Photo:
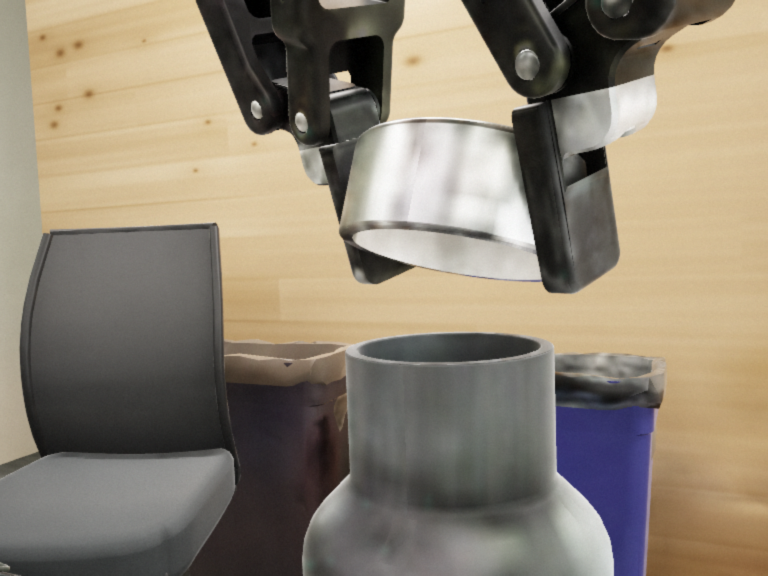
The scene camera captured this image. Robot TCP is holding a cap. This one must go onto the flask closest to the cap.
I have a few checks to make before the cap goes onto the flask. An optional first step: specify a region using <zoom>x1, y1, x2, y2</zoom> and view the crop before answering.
<zoom>270, 120, 630, 480</zoom>
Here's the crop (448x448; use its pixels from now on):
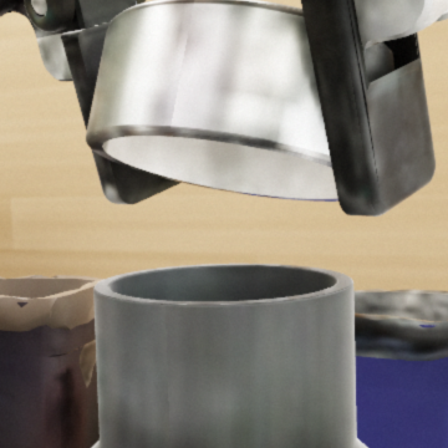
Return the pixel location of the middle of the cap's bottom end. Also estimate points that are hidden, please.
(231, 170)
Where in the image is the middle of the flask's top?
(221, 280)
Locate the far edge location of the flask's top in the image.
(221, 263)
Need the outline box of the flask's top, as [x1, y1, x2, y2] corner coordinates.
[93, 263, 353, 304]
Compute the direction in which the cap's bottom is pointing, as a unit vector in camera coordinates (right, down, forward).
[-0.18, 0.98, -0.11]
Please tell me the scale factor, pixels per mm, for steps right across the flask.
5.4
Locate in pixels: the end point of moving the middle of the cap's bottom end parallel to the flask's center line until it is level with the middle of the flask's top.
(234, 278)
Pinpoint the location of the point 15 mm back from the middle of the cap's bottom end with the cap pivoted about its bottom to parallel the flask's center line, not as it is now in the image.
(228, 90)
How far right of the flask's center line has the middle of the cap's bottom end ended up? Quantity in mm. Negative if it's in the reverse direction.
2.5
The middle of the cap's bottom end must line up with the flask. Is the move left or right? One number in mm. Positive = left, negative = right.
2.5
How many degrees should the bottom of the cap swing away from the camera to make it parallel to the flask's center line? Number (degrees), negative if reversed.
12
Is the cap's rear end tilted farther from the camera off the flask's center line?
yes
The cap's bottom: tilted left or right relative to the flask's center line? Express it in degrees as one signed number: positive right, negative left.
-12
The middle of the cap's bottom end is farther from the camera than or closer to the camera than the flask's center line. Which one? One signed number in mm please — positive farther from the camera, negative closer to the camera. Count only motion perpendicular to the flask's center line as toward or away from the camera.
2.5
